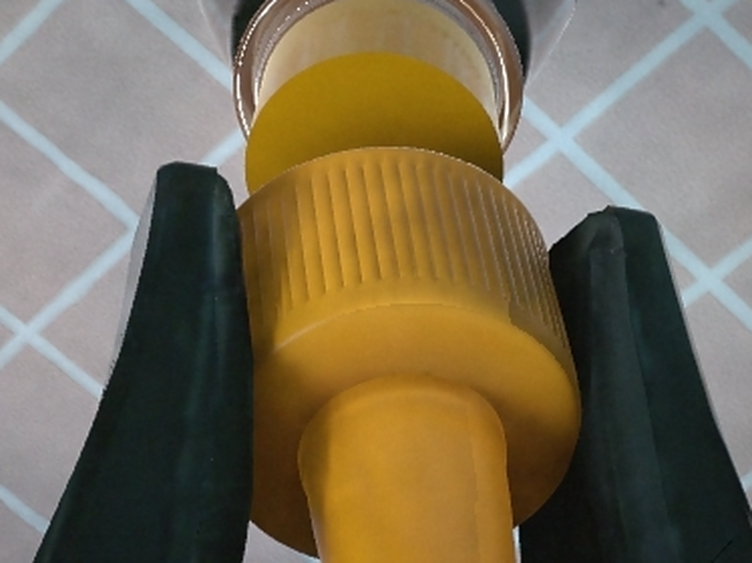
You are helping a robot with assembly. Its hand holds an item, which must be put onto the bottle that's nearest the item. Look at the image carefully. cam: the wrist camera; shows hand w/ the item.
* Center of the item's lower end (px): [375, 288]
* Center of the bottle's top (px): [373, 171]
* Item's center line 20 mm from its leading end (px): [399, 448]
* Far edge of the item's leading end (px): [365, 417]
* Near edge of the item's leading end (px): [386, 142]
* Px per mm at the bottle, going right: 10.2
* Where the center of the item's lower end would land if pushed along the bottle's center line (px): [379, 216]
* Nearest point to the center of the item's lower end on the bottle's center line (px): [368, 241]
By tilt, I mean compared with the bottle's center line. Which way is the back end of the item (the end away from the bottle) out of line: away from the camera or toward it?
Away from the camera
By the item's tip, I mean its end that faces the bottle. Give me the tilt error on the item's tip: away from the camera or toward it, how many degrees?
Toward the camera, 7°
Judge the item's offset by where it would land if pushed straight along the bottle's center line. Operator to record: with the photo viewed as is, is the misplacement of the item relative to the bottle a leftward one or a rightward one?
Rightward
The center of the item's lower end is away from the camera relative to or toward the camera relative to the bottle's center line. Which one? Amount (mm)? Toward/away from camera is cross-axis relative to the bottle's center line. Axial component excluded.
4.9 mm away
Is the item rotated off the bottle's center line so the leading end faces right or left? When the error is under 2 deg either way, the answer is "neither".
Left
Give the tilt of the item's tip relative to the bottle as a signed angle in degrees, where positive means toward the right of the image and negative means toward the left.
-7°
